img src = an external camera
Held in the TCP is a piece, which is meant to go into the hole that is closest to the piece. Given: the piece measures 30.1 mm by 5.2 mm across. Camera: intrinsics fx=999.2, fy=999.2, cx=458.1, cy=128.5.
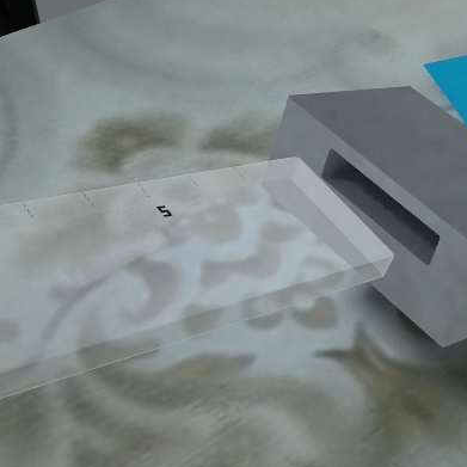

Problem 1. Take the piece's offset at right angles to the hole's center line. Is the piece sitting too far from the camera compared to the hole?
Yes

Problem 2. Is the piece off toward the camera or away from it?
away

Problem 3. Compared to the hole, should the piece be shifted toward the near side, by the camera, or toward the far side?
Toward the near side, 4.6 mm.

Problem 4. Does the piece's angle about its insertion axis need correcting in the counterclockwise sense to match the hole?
Yes.

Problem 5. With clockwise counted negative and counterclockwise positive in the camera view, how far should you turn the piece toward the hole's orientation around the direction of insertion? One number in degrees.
+7°
